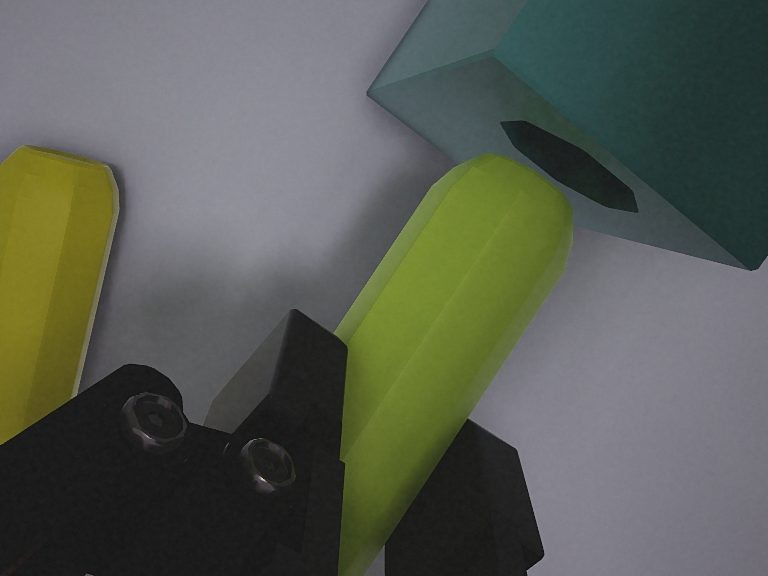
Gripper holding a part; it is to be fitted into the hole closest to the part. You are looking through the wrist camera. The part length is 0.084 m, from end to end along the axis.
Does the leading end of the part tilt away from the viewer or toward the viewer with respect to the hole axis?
Away
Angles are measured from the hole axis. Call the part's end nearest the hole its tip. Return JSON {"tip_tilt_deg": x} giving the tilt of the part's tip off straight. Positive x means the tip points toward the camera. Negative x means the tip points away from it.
{"tip_tilt_deg": -4}
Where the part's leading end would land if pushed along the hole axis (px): (547, 153)
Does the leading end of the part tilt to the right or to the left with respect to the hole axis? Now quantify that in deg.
Left, 1°
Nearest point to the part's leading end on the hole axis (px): (547, 197)
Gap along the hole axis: 4.6 mm
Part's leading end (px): (526, 183)
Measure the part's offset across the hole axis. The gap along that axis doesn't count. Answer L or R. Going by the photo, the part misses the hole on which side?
L
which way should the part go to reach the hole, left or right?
right
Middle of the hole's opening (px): (568, 167)
